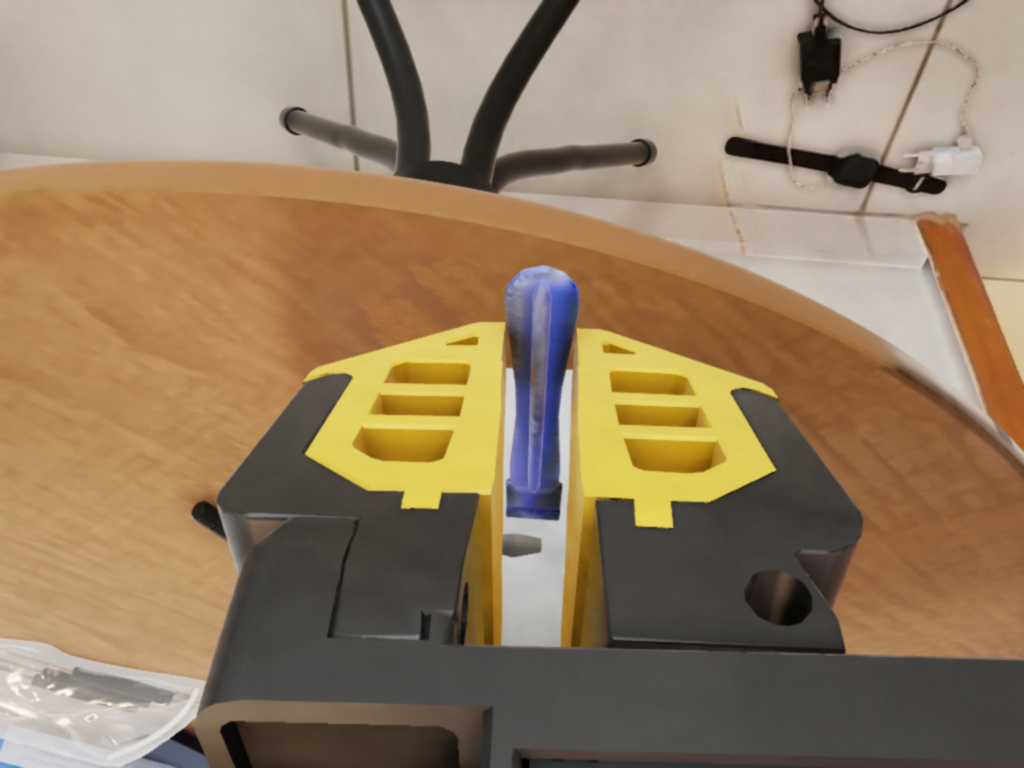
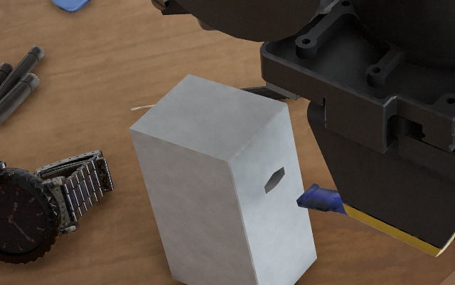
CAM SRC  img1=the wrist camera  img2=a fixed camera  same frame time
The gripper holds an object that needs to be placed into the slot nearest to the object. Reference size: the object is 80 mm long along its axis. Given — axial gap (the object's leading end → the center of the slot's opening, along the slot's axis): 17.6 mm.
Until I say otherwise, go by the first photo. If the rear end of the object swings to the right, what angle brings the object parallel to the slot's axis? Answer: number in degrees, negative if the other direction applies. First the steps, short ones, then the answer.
Leading end at [532, 512]
50 mm back along its center line: [538, 388]
If it were straight, that would be at [534, 351]
The difference has a component of 3.3 px to the right
At about 5.92 px/mm, that's 3.3 / 5.92 = 0.6 mm
Its rear end leans asin(0.6 / 50) = 1° that way, so its leading end points to the left
Answer: -1
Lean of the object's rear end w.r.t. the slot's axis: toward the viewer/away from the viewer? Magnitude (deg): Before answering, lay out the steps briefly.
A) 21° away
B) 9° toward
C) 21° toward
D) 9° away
If it were straight, the object would be seen about 33° from end-on
It's seen about 24° from end-on
Its rear end leans 33 - 24 = 9° toward the viewer, so its leading end points away from the viewer
Answer: B
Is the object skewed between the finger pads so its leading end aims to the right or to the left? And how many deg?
0°
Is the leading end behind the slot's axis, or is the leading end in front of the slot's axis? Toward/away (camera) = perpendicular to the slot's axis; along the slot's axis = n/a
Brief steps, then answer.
The first photo: leading end at [532, 512], slot at [513, 545]
The second photo: leading end at [305, 194], slot at [274, 179]
Let g be the gap along the axis, d the offset away from the first photo's camera, and s the offset to the right in the first photo
s ≈ 4.2 mm
In the first photo it looks 6.7 mm out along the axis: 0.52 g + 0.85 d - 0.02 s = 6.7
In the second photo it looks 12.4 mm out along the axis: 0.85 g + 0.41 d - 0.33 s = 12.4
Solving: g = 17.5 mm, d = -2.8 mm
Answer: in front
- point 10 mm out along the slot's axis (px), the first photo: [513, 521]
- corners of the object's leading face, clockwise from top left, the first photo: [506, 504], [560, 508], [559, 521], [505, 517]
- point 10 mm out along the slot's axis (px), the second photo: [296, 187]
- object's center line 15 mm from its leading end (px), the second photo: [338, 201]
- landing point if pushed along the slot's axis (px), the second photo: [266, 181]
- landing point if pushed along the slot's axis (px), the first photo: [532, 555]
